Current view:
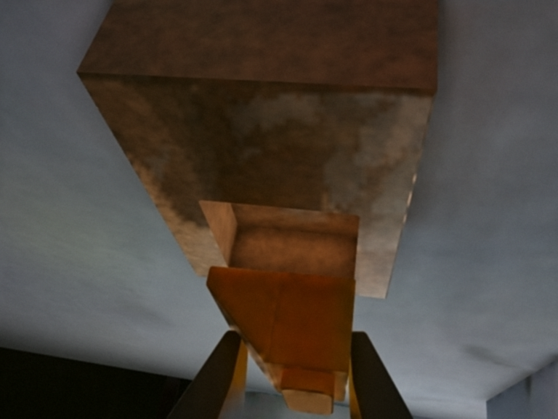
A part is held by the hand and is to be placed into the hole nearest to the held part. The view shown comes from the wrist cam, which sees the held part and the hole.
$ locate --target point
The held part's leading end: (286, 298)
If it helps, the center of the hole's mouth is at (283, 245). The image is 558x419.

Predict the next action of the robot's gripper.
Move the part 2.9 mm left and 3.0 mm toward the camera. Then push it straight in.
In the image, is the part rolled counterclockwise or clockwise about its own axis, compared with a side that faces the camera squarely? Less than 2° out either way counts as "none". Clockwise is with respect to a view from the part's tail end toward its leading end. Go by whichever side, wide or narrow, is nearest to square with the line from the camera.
counterclockwise
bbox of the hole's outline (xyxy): [197, 199, 359, 282]
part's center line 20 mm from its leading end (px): (274, 383)
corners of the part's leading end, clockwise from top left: (209, 264), (356, 278), (350, 326), (233, 313)
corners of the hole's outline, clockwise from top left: (197, 199), (359, 214), (354, 282), (227, 267)
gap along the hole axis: 12.4 mm
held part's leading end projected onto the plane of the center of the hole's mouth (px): (294, 252)
